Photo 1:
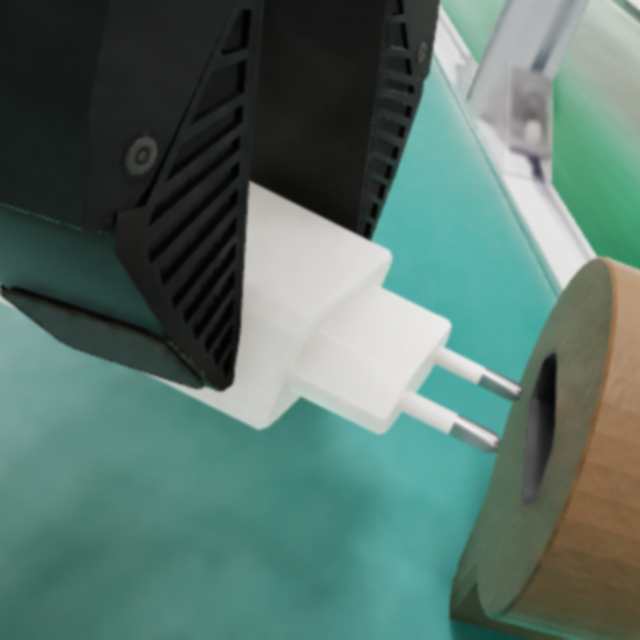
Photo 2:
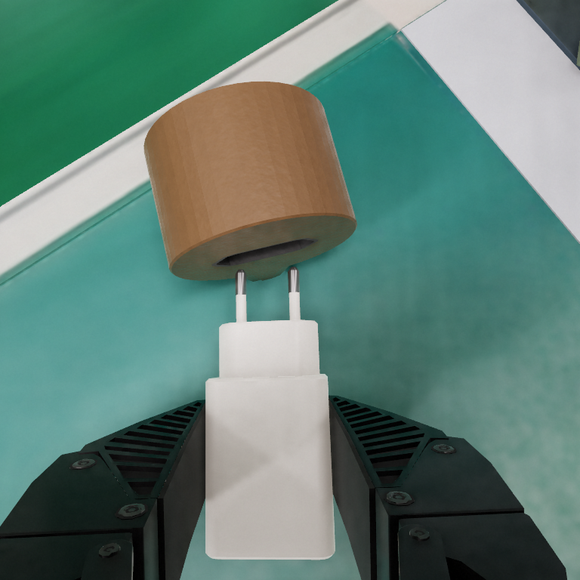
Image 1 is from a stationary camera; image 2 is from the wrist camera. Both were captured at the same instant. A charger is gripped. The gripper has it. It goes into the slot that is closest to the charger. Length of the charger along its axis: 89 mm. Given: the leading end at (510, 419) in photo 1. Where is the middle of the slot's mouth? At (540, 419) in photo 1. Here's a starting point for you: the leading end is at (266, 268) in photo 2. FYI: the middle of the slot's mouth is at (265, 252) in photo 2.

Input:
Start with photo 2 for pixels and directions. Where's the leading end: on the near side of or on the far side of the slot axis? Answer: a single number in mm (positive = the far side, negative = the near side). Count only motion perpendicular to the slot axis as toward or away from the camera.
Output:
2.9
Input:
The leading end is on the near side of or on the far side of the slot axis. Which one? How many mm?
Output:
2.9 mm to the far side
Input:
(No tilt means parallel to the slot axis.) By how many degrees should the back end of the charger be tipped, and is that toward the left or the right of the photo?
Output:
12°, toward the right.
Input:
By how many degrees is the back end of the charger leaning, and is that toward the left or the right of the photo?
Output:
12°, toward the left.
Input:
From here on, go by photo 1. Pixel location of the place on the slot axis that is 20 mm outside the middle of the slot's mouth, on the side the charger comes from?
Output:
(439, 386)
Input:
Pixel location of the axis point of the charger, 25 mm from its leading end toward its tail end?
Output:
(392, 361)
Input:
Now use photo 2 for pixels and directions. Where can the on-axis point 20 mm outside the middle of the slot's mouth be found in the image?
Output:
(279, 308)
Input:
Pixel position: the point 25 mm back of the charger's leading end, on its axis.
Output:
(268, 340)
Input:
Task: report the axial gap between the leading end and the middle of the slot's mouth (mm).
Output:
4.9
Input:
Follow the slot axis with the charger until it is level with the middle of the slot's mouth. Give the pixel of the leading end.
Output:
(263, 255)
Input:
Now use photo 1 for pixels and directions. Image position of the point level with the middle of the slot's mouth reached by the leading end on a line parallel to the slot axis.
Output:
(535, 427)
